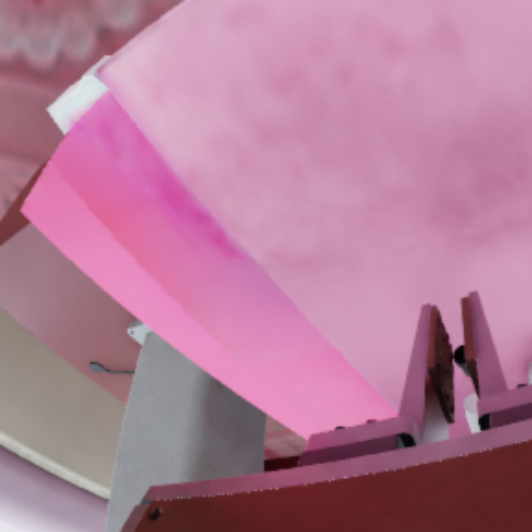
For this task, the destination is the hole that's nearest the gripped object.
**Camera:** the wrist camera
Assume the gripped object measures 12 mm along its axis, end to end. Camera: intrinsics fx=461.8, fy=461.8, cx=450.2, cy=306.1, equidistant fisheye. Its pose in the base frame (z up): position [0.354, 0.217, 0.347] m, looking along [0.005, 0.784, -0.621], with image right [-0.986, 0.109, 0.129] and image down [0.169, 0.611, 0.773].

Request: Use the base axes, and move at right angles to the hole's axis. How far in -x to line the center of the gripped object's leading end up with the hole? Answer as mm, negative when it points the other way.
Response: -2.0
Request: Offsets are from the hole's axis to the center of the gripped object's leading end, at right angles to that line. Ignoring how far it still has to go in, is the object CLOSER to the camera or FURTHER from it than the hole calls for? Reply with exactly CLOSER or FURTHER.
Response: FURTHER
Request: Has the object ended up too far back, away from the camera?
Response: Yes
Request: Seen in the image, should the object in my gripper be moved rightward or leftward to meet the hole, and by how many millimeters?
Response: Leftward, 2.2 mm
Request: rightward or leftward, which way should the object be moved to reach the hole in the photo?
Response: leftward
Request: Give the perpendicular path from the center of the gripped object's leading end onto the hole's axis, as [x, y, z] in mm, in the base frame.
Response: [2.0, 0.0, 2.9]
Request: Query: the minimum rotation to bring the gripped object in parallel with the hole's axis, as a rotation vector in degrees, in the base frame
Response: [3, 0, -6]
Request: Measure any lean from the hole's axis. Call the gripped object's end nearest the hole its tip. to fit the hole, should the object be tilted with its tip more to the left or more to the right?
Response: left
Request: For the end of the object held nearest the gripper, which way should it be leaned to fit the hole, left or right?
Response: right
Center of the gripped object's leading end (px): [471, 368]
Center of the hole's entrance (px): [474, 403]
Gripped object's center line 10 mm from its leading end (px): [465, 356]
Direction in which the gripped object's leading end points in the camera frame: [0.26, 0.56, 0.79]
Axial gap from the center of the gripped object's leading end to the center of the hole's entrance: 23.1 mm
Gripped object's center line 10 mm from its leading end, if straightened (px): [467, 354]
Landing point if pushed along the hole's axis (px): [478, 396]
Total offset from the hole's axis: 3.5 mm
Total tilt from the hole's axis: 6°
